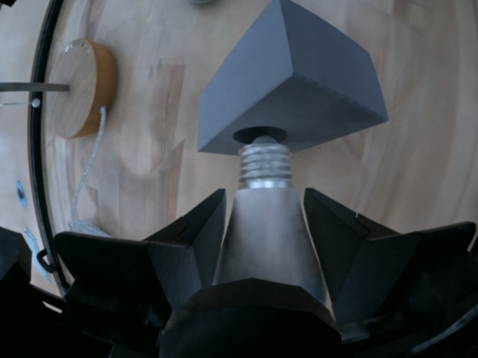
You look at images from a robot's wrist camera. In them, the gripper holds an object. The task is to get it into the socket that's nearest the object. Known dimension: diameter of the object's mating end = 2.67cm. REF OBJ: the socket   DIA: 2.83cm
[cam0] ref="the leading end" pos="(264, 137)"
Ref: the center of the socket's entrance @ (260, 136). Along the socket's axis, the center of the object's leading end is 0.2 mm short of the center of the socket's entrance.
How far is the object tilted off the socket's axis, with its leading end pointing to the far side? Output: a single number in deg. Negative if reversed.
1

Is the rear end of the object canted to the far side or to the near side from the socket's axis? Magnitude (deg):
1 degree to the near side

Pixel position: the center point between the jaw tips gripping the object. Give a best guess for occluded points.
(265, 200)

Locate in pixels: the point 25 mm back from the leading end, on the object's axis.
(266, 186)

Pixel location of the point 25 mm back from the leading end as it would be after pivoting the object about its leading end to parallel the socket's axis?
(266, 186)
